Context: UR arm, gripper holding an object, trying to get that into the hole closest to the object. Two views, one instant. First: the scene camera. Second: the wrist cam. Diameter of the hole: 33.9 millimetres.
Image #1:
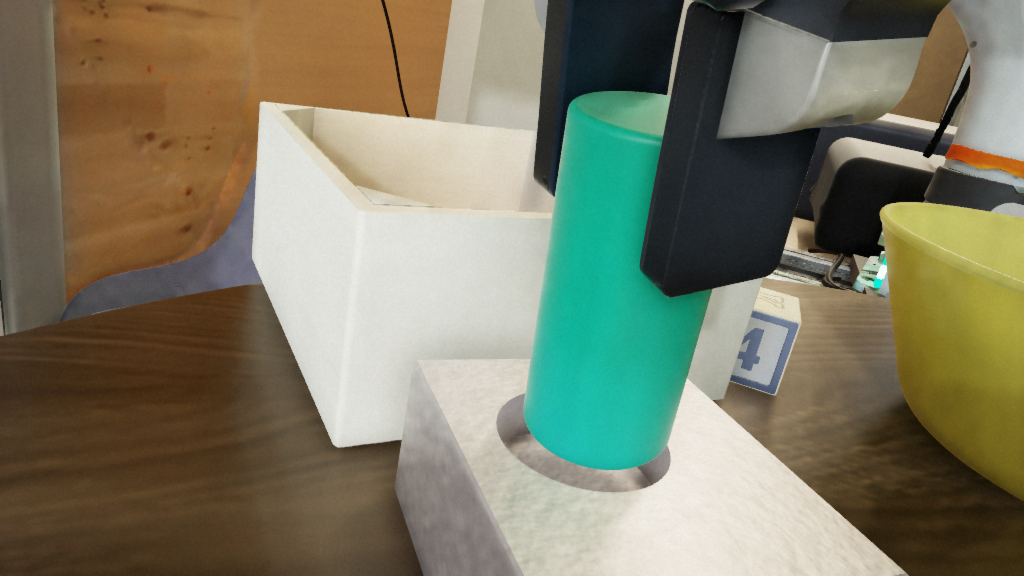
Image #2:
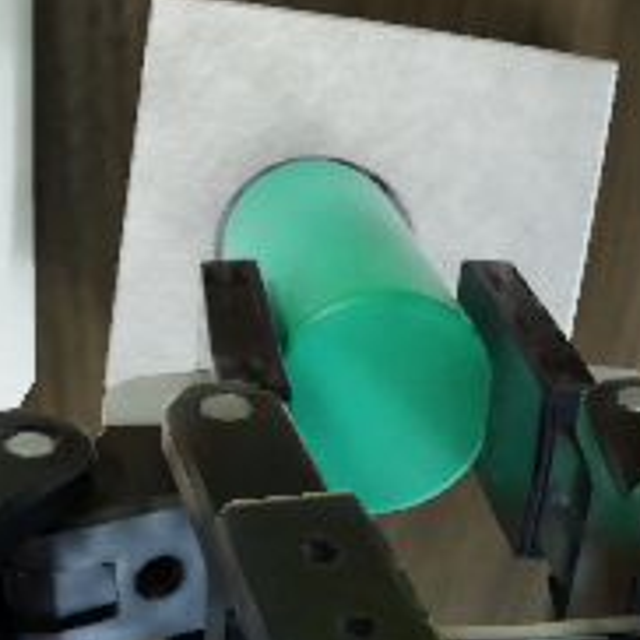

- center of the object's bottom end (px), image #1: (595, 420)
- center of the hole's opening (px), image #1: (583, 435)
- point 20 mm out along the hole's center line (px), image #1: (607, 342)
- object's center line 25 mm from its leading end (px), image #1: (618, 309)
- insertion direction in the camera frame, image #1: [-0.18, 0.92, 0.35]
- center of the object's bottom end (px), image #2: (312, 247)
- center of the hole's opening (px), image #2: (316, 262)
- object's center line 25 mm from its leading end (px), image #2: (334, 302)
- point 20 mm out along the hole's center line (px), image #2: (322, 288)
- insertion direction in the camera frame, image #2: [0.09, -0.23, 0.97]
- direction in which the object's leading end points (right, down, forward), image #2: [0.01, -0.36, 0.93]
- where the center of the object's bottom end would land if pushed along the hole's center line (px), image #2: (312, 244)
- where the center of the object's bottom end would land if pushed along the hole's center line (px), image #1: (592, 431)

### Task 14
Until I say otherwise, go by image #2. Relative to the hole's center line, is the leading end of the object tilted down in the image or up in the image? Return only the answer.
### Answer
up

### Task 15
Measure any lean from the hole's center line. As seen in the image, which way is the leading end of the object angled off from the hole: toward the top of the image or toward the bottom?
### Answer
top

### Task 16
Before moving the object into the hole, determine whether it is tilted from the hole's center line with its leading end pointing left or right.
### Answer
left

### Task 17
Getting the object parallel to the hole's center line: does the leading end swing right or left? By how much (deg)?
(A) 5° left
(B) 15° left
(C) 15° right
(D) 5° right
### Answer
D

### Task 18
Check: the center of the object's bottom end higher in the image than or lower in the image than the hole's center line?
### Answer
higher

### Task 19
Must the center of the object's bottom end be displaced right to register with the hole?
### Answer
yes

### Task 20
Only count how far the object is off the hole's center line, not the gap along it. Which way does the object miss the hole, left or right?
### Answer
left
